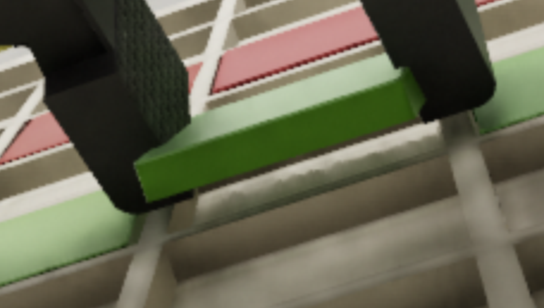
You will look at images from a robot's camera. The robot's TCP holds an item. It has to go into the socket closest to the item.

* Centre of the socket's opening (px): [305, 155]
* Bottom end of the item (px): [299, 136]
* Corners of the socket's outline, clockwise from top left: [186, 162], [430, 83], [446, 146], [163, 236]
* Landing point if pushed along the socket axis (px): [309, 161]

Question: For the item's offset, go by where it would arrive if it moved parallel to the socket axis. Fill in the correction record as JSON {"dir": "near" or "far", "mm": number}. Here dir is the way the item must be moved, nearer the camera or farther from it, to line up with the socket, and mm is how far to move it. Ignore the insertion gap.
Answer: {"dir": "far", "mm": 3}

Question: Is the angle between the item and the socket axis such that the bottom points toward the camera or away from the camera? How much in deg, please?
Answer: 6° toward

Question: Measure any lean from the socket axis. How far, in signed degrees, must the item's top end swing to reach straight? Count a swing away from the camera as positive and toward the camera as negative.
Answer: -6°

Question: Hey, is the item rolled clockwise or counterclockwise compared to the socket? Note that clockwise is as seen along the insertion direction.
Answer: Clockwise

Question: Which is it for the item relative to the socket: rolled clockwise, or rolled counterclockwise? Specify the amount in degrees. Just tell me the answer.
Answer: 7° clockwise

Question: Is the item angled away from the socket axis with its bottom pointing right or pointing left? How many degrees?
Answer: 0°

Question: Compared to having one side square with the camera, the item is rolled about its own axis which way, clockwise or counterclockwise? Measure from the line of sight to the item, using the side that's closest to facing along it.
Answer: Clockwise
